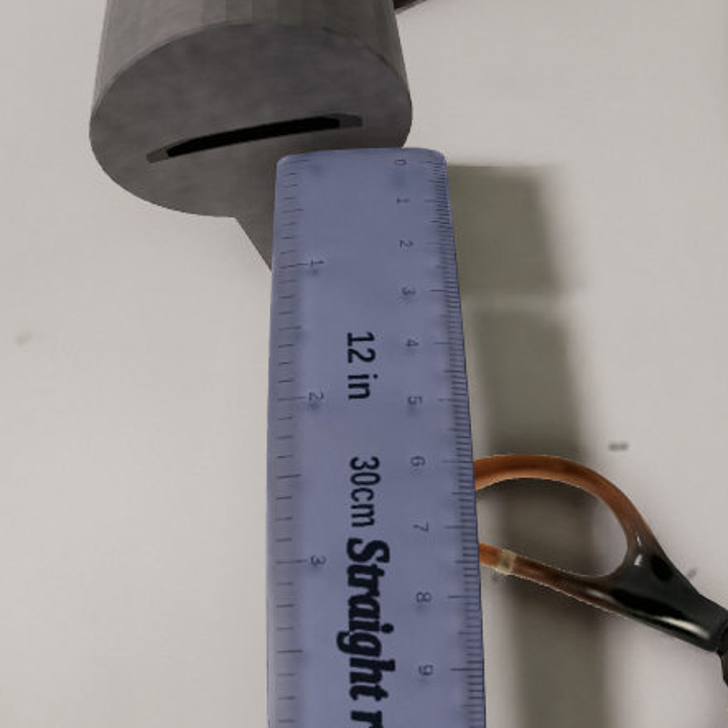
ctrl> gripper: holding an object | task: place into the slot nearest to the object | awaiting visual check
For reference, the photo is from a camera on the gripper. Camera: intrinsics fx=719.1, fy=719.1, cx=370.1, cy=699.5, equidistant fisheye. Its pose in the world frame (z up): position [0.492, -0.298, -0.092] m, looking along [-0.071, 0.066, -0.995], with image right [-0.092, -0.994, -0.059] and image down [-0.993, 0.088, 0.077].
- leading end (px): [360, 150]
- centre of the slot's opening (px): [251, 134]
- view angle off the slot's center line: 48.4°
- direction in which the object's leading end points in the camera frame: [-0.03, -1.00, 0.04]
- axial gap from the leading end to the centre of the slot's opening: 5 mm
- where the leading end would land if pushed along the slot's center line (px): [357, 130]
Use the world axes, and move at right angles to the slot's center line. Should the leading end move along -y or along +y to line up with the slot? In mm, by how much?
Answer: +y, 19 mm
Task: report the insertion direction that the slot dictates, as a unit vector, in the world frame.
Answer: [1.00, 0.00, 0.00]
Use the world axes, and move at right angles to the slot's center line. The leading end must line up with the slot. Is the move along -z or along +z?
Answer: +z
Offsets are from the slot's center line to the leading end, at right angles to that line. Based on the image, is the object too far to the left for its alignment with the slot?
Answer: No
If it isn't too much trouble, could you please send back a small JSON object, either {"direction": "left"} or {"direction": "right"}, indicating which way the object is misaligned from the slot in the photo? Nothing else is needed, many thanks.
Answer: {"direction": "right"}
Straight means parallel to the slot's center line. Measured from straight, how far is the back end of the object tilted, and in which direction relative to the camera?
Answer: 6.5°, toward the camera
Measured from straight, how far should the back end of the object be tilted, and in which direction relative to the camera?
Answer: 6.5°, away from the camera
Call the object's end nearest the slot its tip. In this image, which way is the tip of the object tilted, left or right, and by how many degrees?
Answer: Right, 4.0 degrees
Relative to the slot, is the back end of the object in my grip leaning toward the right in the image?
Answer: No
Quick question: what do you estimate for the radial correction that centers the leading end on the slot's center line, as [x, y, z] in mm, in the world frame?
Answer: [0.0, 19.4, 3.4]
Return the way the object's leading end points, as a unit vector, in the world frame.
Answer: [0.99, -0.06, -0.12]
